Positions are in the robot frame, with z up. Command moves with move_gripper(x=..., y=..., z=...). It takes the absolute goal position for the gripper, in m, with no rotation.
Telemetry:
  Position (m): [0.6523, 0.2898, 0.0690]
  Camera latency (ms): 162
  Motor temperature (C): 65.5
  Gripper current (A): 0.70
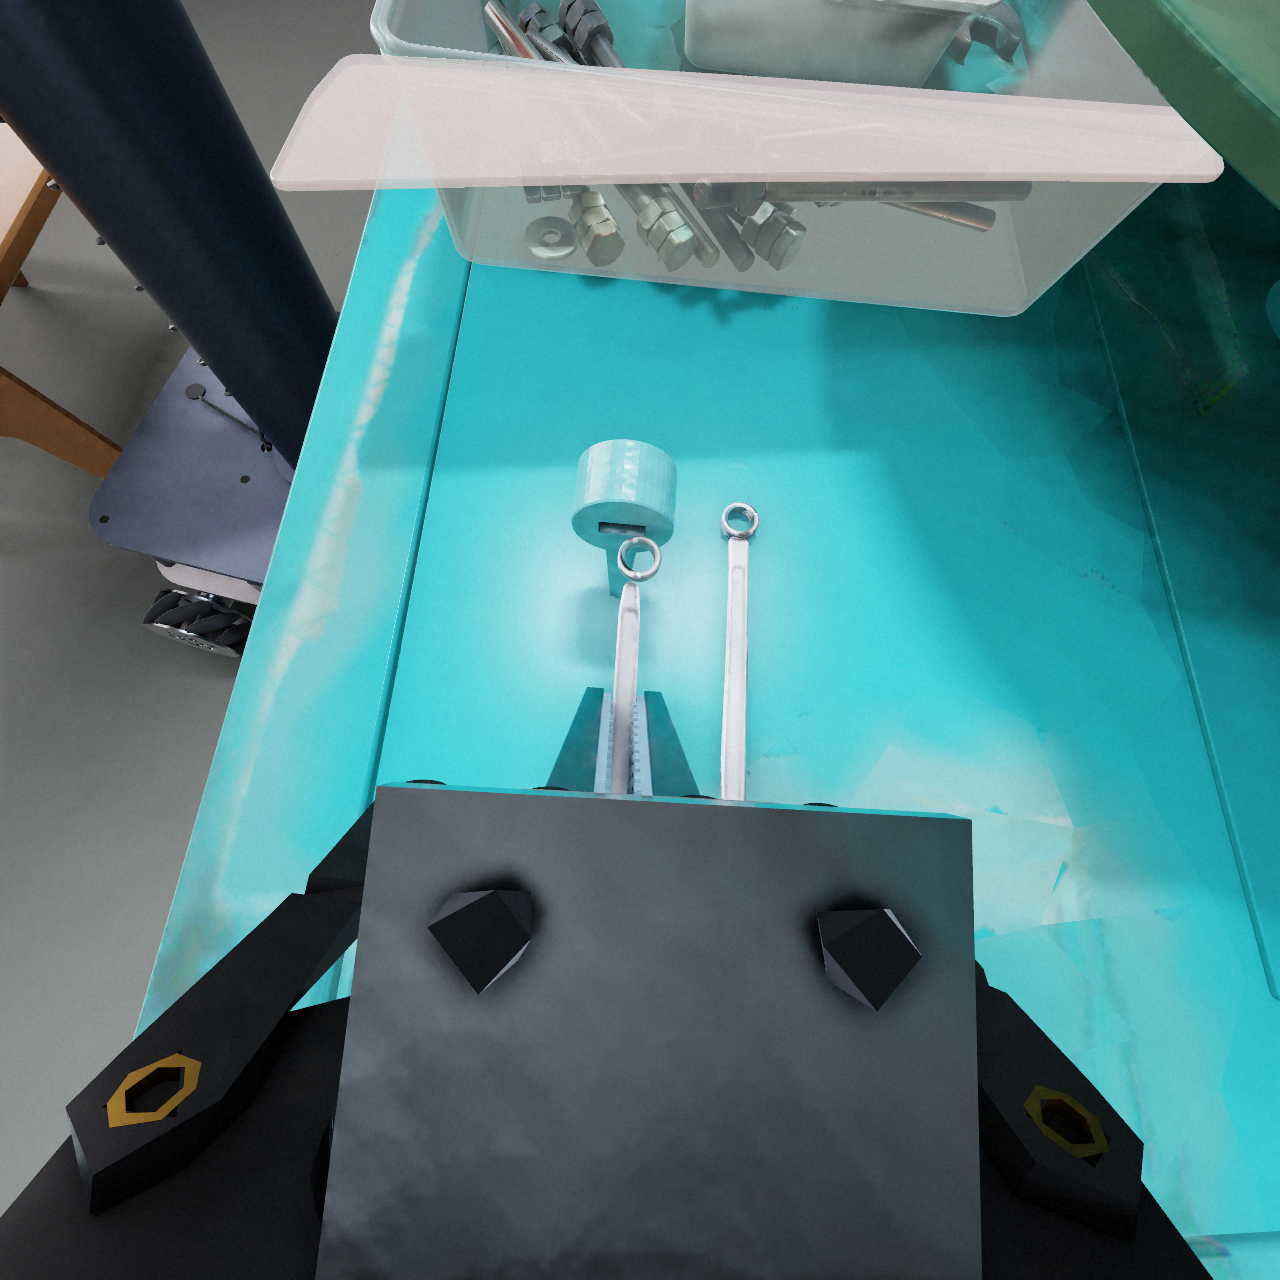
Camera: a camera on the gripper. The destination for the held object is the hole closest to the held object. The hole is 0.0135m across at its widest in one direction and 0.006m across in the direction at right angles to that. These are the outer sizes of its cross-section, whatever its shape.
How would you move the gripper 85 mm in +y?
move_gripper(x=0.6523, y=0.3748, z=0.0690)
